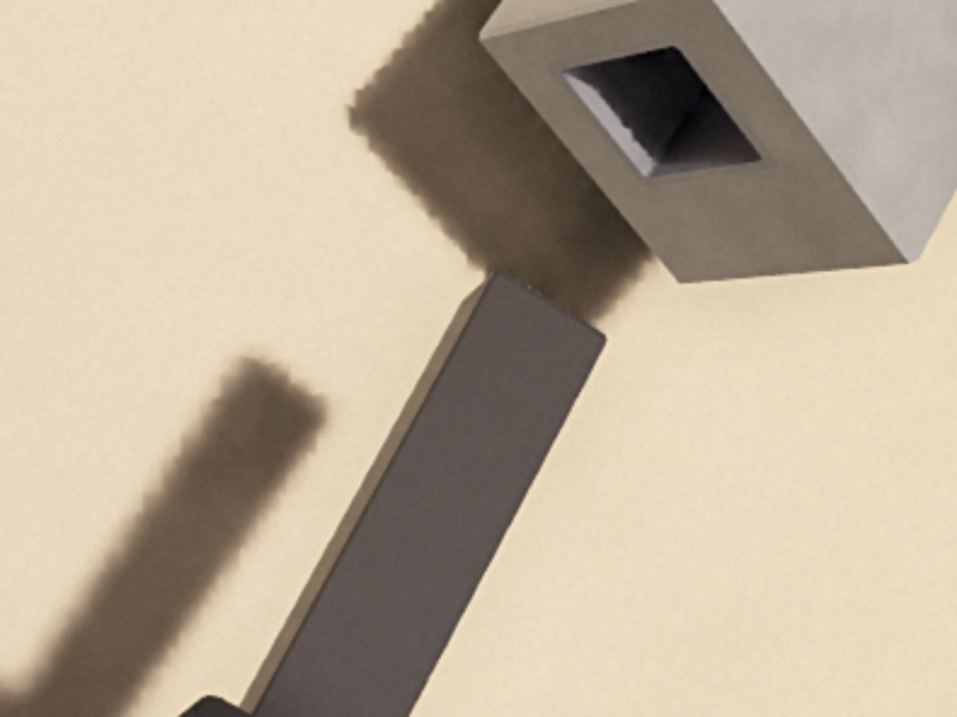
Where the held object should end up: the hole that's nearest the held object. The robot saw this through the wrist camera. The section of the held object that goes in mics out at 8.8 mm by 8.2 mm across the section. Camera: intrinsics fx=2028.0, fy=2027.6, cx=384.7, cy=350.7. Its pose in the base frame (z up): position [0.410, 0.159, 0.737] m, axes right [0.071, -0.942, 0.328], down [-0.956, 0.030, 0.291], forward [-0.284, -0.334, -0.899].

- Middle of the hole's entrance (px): (660, 114)
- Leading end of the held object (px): (536, 314)
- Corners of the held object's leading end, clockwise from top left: (464, 295), (497, 265), (612, 335), (571, 360)
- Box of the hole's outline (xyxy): [559, 45, 764, 177]
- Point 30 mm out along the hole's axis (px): (421, 487)
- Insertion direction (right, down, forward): [0.51, -0.75, 0.42]
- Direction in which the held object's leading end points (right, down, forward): [0.49, -0.84, 0.24]
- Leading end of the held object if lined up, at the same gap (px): (532, 314)
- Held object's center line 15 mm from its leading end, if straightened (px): (408, 513)
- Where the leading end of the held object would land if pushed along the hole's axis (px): (663, 114)
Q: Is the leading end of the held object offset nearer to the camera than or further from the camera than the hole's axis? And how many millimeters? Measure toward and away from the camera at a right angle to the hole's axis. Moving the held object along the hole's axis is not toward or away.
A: 0.2 mm nearer
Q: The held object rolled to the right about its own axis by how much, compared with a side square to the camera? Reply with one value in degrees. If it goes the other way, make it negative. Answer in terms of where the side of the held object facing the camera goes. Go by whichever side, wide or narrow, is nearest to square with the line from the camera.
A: 7
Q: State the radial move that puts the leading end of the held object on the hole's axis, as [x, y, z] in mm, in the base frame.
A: [0.0, 0.1, -0.3]
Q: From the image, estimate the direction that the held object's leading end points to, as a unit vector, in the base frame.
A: [0.77, -0.56, -0.30]
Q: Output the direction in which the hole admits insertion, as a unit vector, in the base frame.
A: [0.64, -0.64, -0.43]
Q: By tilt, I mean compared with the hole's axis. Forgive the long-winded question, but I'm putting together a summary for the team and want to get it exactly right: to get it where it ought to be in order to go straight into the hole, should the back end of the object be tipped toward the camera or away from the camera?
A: Toward
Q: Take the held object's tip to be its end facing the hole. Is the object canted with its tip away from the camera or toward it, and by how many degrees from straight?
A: Tip toward the camera, 11°
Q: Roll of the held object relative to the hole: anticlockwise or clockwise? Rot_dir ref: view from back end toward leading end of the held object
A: Anticlockwise
